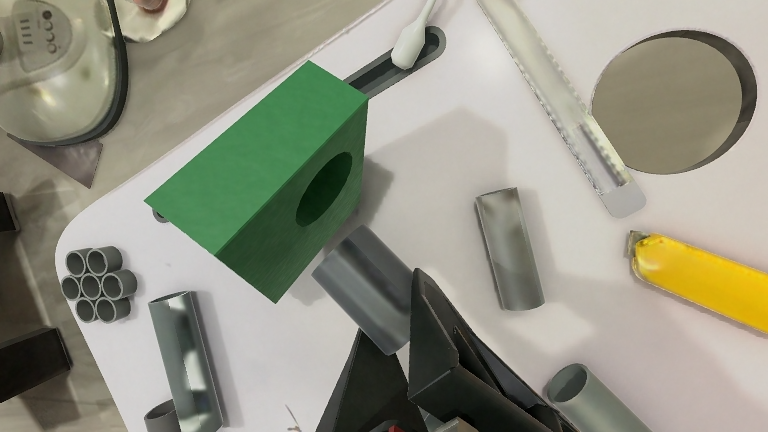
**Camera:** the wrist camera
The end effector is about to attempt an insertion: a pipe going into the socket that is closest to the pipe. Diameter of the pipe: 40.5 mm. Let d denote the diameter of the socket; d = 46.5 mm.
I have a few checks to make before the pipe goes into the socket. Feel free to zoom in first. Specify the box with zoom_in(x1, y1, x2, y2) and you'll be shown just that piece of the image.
zoom_in(200, 90, 460, 350)
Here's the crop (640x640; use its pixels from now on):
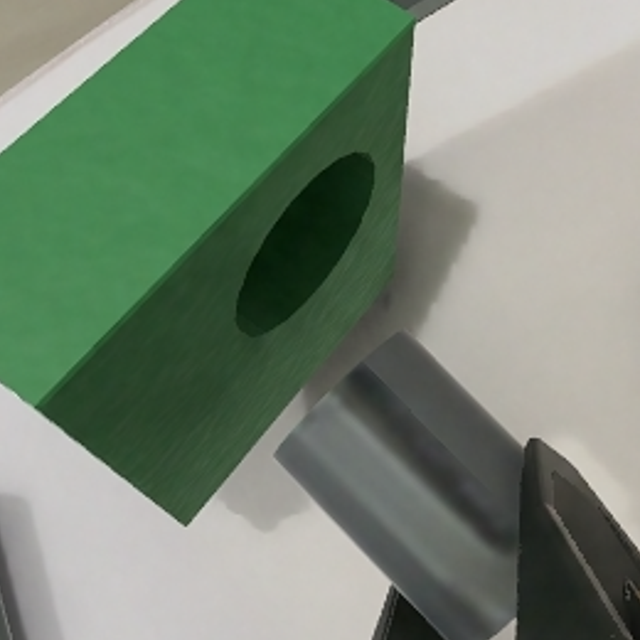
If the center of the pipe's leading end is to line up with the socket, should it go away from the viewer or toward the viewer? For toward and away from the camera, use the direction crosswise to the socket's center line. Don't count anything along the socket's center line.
toward
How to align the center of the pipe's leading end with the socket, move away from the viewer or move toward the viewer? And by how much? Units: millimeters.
13.0 mm toward
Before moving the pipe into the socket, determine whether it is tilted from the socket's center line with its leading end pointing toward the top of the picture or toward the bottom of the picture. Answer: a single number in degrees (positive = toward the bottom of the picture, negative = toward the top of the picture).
-10.2
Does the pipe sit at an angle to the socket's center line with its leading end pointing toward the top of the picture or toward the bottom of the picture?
up
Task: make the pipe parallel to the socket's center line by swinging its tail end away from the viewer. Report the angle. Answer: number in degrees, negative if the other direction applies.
-4.9
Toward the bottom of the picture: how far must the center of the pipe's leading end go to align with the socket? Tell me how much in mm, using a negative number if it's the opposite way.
-22.1
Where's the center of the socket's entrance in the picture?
(309, 246)
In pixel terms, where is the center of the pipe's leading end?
(341, 393)
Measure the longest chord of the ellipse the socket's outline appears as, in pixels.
221
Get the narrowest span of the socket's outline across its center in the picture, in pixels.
74
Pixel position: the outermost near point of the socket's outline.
(279, 216)
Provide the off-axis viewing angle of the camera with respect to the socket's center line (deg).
70.9
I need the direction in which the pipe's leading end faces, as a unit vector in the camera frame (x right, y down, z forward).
[-0.71, -0.70, 0.08]
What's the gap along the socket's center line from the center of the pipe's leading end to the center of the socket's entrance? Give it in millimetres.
21.6 mm
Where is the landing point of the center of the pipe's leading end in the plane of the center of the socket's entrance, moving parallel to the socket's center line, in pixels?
(265, 339)
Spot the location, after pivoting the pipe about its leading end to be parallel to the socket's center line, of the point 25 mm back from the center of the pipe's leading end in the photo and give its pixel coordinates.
(433, 458)
